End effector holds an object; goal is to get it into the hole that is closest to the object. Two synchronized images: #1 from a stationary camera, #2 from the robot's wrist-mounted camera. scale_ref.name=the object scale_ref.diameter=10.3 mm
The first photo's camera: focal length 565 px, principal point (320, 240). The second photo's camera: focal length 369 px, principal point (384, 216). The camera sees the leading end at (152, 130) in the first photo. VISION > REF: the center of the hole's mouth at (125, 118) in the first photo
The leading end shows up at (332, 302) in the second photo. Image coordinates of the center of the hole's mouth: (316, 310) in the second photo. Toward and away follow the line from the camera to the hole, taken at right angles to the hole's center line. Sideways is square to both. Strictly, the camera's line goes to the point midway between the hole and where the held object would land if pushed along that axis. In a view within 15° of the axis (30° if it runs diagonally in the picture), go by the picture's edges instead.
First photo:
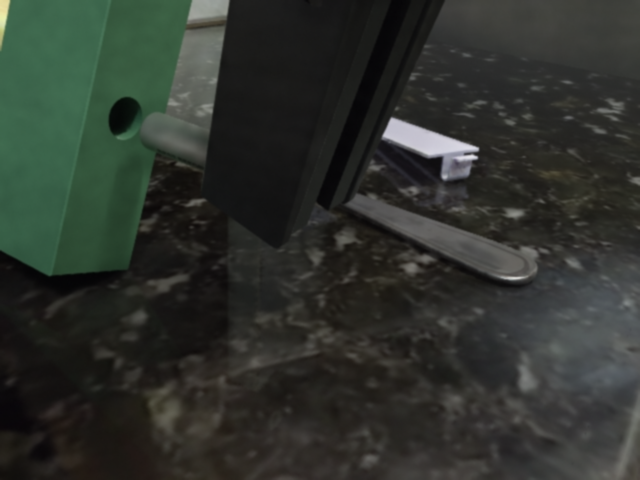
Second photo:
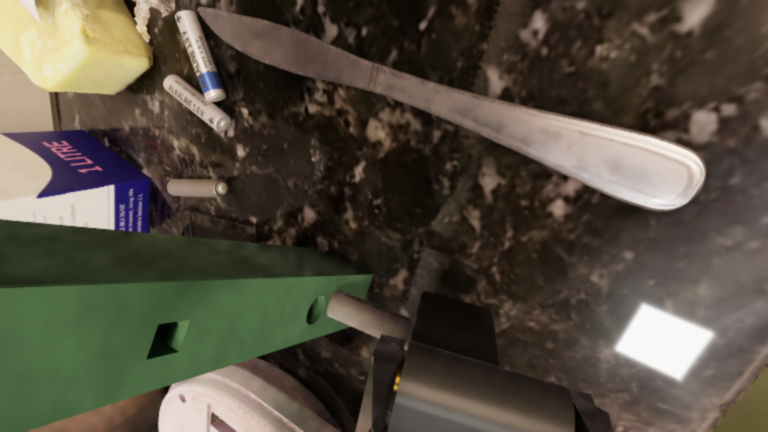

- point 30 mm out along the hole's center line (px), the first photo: (213, 146)
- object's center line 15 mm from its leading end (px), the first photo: (195, 146)
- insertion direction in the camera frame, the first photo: [-0.85, -0.32, 0.42]
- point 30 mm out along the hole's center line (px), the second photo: (386, 345)
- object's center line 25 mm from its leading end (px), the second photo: (394, 328)
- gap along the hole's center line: 5 mm
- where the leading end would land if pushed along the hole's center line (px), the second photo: (322, 297)
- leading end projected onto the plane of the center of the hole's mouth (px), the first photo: (138, 125)
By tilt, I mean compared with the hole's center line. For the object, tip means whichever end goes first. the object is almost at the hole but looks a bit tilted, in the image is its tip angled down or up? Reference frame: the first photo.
its tip is angled up.
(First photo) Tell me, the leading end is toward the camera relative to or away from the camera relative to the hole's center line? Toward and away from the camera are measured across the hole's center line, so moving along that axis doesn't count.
away
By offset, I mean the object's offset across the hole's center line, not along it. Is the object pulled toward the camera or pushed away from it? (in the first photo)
pushed
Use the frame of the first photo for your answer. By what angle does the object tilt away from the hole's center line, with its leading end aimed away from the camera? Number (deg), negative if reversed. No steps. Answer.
-3
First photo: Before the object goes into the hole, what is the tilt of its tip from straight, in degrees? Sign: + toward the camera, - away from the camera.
+3°
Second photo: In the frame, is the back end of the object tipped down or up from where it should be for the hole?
up
